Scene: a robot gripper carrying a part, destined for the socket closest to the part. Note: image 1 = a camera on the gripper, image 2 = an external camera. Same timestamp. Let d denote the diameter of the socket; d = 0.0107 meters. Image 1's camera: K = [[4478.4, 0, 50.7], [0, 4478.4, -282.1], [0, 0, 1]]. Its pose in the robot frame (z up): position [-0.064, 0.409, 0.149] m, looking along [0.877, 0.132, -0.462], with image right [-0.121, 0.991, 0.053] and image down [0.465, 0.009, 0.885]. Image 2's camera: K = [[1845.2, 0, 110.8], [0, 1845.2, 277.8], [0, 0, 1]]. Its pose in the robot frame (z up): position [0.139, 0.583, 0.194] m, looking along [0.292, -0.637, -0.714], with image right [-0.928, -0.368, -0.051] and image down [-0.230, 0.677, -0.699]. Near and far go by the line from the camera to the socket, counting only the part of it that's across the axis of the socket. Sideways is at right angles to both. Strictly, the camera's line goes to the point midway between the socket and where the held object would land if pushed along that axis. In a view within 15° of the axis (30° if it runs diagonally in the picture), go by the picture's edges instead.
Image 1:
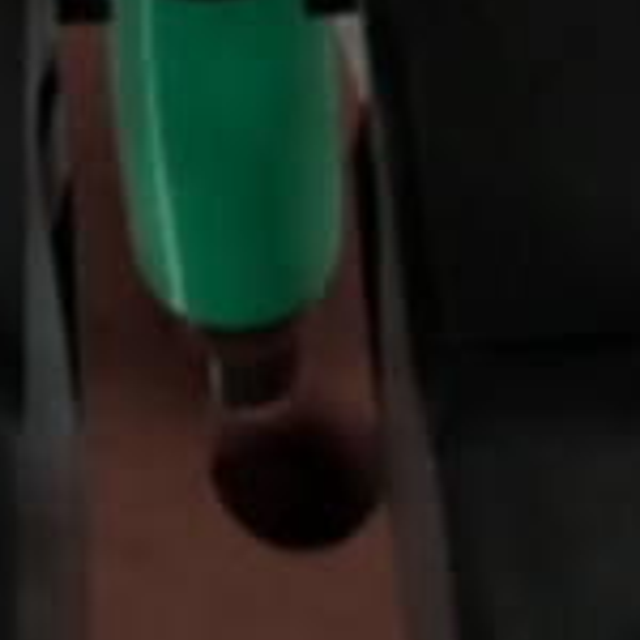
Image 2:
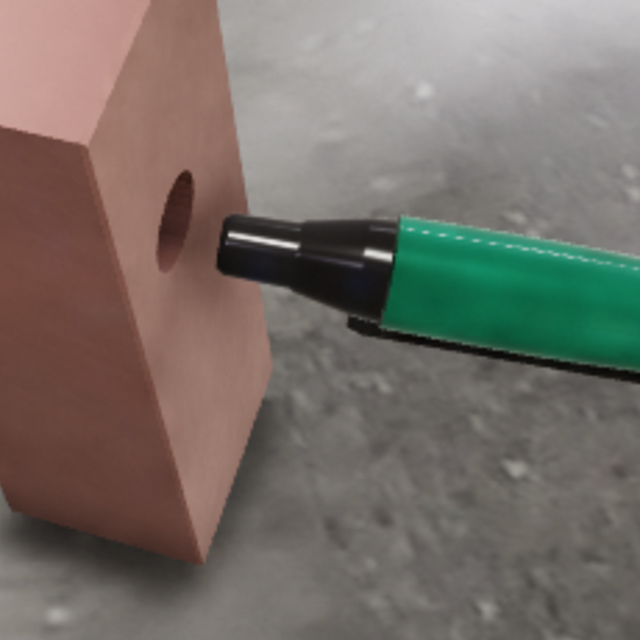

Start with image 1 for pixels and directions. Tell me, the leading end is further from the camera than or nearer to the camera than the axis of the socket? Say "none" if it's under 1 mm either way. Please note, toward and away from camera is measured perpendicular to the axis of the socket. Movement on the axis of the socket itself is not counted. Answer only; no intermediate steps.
Further
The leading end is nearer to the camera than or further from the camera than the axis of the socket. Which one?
Further
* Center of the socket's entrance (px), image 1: (298, 463)
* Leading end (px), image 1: (246, 366)
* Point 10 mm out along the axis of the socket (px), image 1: (327, 408)
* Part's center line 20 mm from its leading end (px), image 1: (234, 213)
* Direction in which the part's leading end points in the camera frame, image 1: [0.07, 0.55, 0.83]
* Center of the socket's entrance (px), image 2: (175, 222)
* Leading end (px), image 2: (219, 242)
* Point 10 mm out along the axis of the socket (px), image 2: (270, 244)
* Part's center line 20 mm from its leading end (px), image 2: (413, 275)
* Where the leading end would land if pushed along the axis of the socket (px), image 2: (187, 235)
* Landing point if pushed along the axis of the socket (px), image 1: (237, 386)
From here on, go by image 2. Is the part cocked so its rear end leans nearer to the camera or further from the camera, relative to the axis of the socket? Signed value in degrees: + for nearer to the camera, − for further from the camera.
-12
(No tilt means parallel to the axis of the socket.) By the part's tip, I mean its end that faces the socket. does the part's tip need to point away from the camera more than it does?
yes
